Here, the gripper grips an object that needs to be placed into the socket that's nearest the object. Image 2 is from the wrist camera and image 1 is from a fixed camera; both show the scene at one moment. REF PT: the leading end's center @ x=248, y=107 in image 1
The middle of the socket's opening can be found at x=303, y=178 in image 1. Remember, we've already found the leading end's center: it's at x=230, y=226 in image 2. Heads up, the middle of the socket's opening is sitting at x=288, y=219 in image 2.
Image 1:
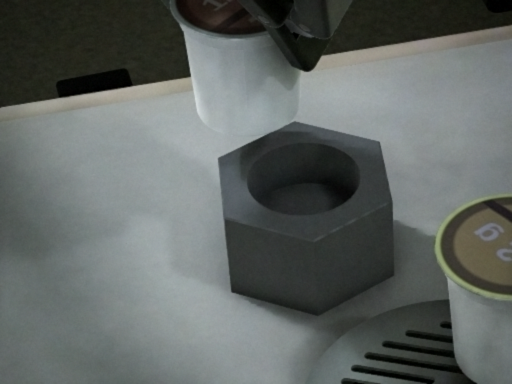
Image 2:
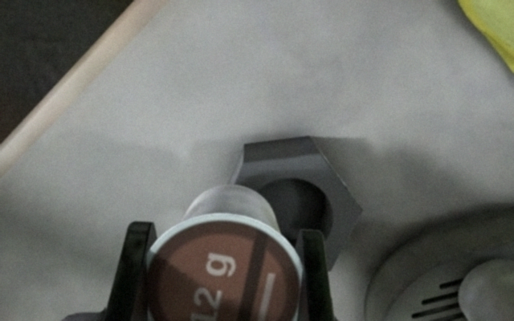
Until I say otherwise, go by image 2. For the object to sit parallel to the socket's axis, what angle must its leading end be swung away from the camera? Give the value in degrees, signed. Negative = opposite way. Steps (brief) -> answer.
If it were straight, the object would be seen about 26° from end-on
It's seen about 24° from end-on
Its tail end leans 26 - 24 = 2° nearer to the camera, so its leading end points further from the camera
So: -2
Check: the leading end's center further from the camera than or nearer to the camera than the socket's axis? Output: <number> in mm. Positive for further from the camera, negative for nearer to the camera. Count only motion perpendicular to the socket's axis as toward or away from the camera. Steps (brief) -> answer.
Image 2: leading end at x=230, y=226, socket at x=288, y=219
Image 1: leading end at x=248, y=107, socket at x=303, y=178
Let g be the gap along the axis, d the offset away from image 2's camera, and s the offset to the right in image 2
s ≈ -24.5 mm
In image 2 it looks -2.1 mm out along the axis: 0.42 g + 0.89 d + 0.15 s = -2.1
In image 1 it looks 26.0 mm out along the axis: 0.77 g - 0.55 d - 0.32 s = 26.0
Solving: g = 18.6 mm, d = -7.0 mm
So: -7.0
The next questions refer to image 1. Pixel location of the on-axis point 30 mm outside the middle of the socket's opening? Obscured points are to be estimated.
x=299, y=110
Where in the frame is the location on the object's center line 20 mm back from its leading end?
x=245, y=60
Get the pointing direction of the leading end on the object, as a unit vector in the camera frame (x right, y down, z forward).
[0.05, 0.78, 0.62]
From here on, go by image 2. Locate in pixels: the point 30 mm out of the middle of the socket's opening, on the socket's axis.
x=296, y=253
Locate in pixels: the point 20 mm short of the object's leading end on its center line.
x=227, y=250
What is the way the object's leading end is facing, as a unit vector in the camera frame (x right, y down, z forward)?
[-0.01, -0.25, 0.97]
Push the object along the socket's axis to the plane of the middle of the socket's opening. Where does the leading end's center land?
x=232, y=208
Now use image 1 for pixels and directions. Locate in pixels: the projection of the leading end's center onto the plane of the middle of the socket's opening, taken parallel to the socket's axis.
x=252, y=148
